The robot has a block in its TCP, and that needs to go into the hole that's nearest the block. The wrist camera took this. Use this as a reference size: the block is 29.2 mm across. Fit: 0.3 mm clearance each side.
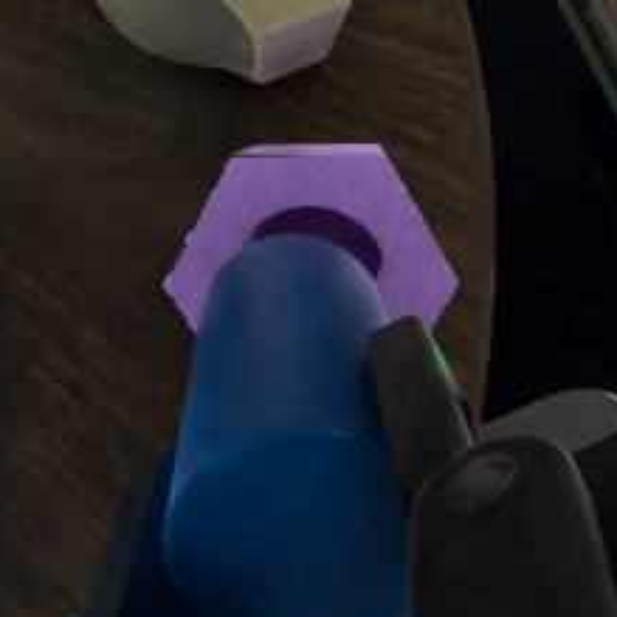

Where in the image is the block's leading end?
(291, 319)
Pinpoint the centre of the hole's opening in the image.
(309, 283)
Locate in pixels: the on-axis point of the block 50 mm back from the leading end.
(305, 499)
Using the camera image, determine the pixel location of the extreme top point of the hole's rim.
(310, 205)
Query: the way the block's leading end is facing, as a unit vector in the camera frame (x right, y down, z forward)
[-0.02, -0.55, 0.83]
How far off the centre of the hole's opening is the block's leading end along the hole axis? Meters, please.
Can't tell exactly when looking along the axis: roughly 0.016 to 0.033 m. A side view would settle it.
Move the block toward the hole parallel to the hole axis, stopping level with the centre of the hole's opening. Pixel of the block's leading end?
(301, 286)
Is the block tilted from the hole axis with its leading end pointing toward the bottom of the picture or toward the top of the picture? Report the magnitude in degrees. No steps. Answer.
up, 8°
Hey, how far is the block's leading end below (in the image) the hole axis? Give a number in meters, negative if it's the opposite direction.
0.001
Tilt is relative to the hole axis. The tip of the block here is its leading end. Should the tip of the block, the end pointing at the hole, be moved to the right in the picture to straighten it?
Yes
